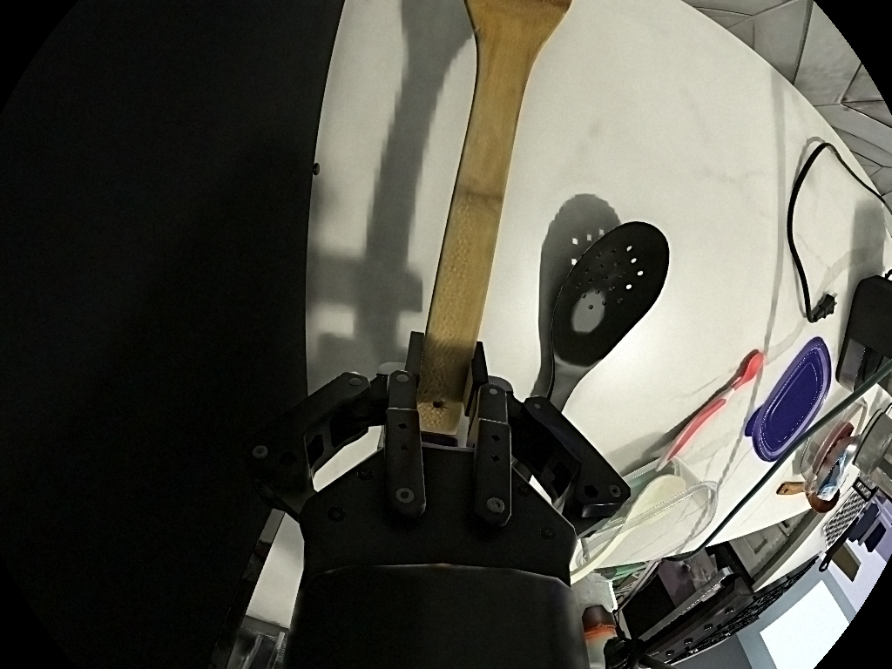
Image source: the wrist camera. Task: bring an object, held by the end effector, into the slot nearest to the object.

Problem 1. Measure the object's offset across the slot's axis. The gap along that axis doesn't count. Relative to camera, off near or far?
Far
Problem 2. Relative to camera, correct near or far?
Near
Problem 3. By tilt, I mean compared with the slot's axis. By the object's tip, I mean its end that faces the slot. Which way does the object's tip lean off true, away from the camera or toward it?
Toward
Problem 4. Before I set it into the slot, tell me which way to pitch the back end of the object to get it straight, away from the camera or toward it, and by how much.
Toward the camera by 3°
